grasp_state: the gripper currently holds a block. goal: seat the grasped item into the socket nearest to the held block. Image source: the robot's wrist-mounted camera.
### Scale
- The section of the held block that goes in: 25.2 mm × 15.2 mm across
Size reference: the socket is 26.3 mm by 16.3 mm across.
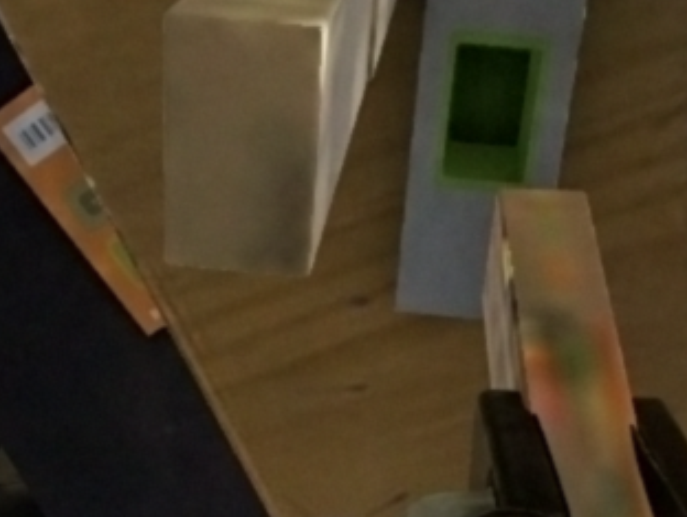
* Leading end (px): (531, 246)
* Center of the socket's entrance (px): (490, 115)
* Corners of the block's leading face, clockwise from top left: (497, 186), (586, 189), (563, 302), (481, 299)
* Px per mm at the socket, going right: 5.2
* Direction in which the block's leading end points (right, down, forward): [0.04, -0.70, 0.71]
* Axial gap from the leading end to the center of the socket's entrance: 31 mm
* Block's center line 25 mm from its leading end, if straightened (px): (540, 304)
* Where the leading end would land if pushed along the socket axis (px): (523, 190)

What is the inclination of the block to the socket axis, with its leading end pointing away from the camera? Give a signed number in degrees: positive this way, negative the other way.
-16

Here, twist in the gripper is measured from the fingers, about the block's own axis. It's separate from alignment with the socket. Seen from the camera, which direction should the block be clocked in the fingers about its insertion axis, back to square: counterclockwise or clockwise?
clockwise

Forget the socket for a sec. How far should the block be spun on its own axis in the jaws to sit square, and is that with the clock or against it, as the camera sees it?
2 degrees with the clock

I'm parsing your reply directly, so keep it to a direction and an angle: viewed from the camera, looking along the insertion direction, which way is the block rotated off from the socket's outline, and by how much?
counterclockwise 2°

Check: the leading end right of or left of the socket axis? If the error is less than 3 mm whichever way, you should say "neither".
Right

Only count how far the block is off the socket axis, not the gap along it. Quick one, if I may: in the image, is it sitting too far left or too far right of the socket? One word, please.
right

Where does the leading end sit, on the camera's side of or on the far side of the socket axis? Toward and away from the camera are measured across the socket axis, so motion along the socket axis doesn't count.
Far side

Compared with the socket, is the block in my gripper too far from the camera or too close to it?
It's too far from the camera.

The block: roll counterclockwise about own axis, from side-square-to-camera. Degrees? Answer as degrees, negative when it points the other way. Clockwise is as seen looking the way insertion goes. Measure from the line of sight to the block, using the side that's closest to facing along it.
-14
